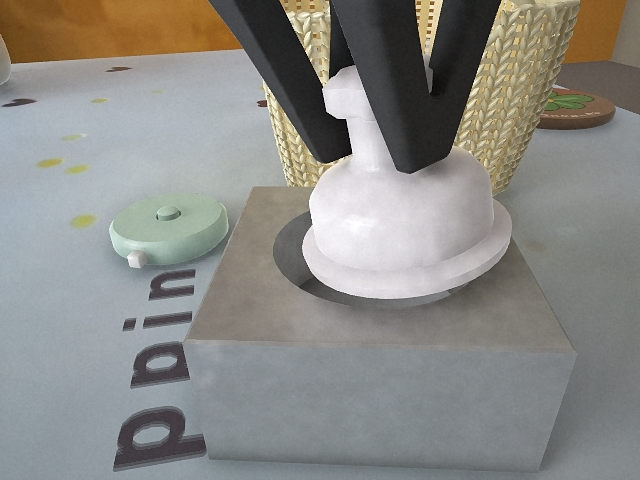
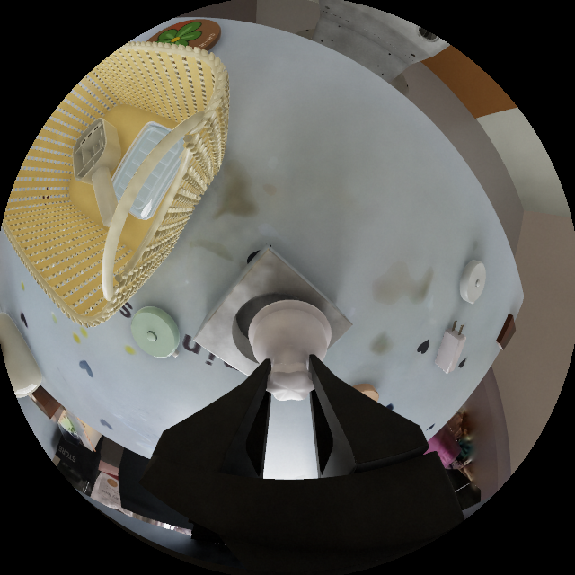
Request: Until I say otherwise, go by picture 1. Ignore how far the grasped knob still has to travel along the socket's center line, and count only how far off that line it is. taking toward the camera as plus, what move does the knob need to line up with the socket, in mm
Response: -6 mm
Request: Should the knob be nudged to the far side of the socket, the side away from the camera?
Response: Yes
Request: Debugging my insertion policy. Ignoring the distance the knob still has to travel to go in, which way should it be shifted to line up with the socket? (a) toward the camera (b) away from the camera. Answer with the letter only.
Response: b
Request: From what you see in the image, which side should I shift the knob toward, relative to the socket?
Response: The left
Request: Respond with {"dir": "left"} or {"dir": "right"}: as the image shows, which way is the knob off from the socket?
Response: {"dir": "right"}
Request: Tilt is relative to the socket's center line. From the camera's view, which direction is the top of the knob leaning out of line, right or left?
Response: Left
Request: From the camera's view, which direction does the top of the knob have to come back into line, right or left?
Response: Right
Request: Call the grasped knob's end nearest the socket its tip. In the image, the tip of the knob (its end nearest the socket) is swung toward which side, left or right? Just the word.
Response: right
